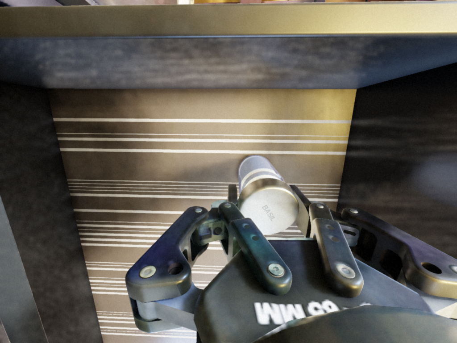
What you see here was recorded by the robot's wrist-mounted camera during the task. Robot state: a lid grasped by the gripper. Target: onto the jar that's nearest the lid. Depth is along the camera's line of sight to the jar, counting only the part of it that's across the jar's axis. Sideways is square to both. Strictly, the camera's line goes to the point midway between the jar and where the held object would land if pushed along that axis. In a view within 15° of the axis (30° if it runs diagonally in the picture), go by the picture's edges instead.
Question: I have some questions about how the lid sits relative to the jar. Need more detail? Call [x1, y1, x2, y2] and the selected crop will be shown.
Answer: [210, 140, 310, 240]
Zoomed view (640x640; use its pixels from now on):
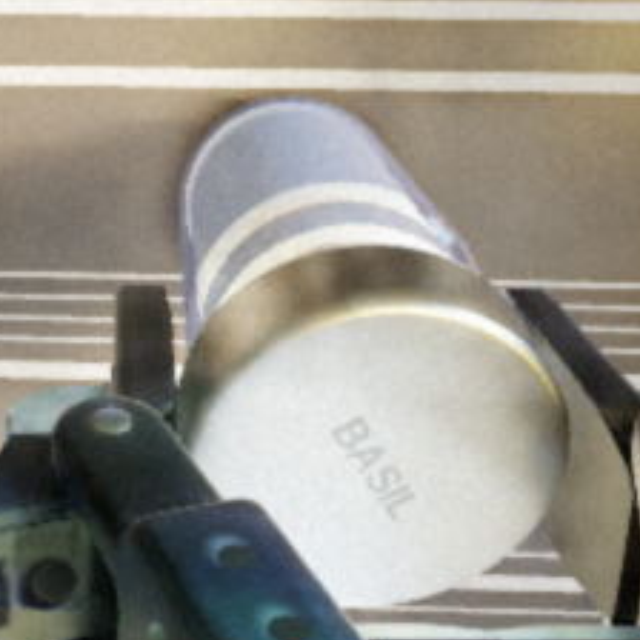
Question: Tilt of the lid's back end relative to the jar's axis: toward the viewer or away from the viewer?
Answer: away
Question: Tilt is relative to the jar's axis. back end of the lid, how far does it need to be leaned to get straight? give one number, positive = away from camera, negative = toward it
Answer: -12.5°
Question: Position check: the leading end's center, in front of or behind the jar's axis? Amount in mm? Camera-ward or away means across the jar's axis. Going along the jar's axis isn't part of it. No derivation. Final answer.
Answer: in front, 1.1 mm
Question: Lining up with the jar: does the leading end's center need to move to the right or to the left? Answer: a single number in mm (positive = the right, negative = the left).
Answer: 0.9
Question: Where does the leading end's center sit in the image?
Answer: (354, 397)
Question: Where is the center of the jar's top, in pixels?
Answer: (337, 332)
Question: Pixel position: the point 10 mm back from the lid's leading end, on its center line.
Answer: (370, 448)
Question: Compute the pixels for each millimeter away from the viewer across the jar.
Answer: 6.5
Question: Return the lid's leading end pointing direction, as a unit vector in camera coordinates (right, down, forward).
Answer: [-0.02, -0.46, 0.89]
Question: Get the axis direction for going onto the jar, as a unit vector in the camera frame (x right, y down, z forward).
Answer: [0.04, -0.26, 0.97]
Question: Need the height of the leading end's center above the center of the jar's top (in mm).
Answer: 24.2 mm
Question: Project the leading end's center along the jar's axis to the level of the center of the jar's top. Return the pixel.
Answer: (329, 328)
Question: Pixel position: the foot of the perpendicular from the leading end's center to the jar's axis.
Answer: (364, 402)
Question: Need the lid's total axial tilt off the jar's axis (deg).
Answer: 12.6 degrees
